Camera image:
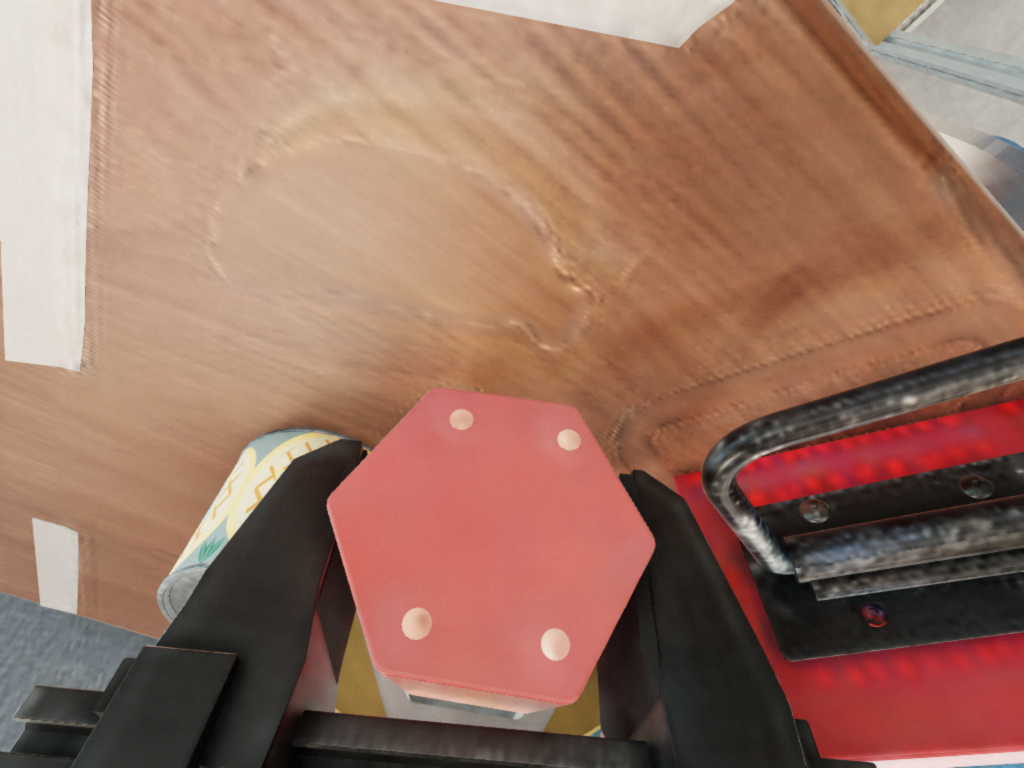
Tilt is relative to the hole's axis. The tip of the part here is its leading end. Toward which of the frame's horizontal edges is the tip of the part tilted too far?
Toward the top edge
